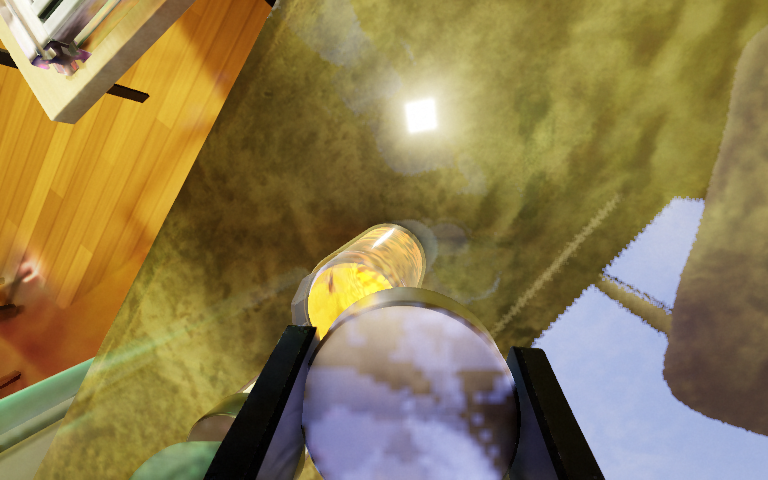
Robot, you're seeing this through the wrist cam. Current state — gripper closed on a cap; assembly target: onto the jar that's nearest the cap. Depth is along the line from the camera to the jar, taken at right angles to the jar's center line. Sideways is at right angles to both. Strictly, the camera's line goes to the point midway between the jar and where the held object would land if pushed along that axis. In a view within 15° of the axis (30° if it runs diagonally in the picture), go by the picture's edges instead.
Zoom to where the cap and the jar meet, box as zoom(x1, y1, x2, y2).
zoom(140, 50, 570, 480)
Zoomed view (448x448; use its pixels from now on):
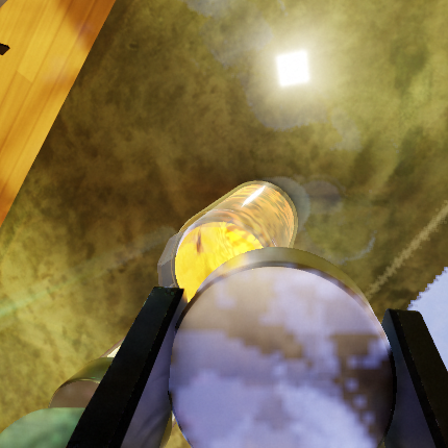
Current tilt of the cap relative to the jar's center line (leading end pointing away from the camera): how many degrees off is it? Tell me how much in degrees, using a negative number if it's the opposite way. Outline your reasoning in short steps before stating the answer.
Leading end at (278, 347)
10 mm back along its center line: (275, 370)
If it were straight, that would be at (270, 376)
The difference has a component of 7.5 px closer to the camera
At about 4.44 px/mm, that's 7.5 / 4.44 = 1.7 mm
Its rear end leans asin(1.7 / 10) = 10° that way, so its leading end points farther from the camera
=> 10
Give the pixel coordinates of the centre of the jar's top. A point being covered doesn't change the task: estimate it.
(213, 282)
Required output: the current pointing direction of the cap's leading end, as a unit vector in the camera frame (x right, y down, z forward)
[0.13, 0.00, 0.99]
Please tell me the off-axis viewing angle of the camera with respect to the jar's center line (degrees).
30
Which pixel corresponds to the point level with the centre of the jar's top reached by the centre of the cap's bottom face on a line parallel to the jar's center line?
(292, 297)
